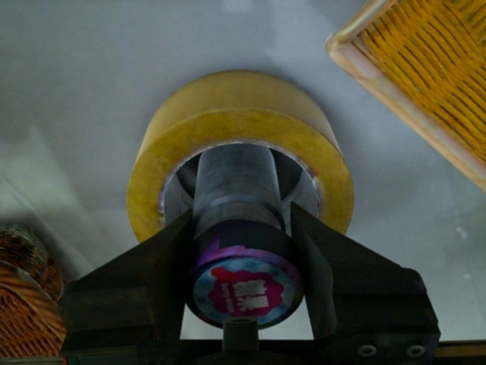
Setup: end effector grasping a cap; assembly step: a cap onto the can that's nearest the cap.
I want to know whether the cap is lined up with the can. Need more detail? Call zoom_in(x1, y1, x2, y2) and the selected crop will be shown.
zoom_in(150, 180, 330, 360)
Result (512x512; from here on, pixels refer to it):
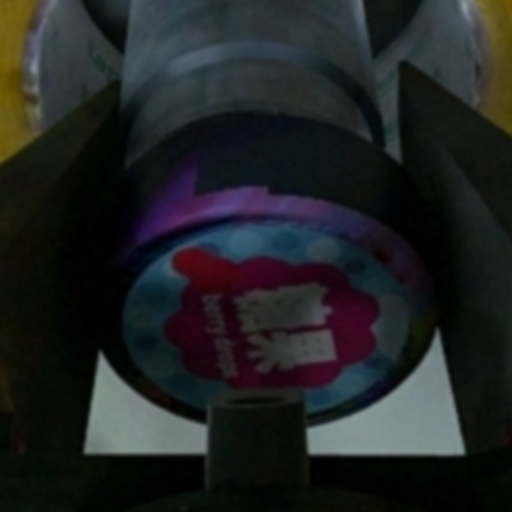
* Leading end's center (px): (264, 237)
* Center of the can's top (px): (251, 213)
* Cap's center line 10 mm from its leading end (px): (265, 288)
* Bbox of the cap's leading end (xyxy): [100, 111, 428, 346]
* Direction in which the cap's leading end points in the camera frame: [-0.01, -0.58, 0.82]
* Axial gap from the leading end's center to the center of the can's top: 5.4 mm
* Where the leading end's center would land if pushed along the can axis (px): (263, 213)
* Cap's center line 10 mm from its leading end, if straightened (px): (265, 286)

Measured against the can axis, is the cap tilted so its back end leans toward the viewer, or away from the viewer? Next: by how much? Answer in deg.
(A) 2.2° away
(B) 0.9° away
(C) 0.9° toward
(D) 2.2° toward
A

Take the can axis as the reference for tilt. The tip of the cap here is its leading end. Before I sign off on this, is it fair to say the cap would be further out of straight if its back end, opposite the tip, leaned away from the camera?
Yes
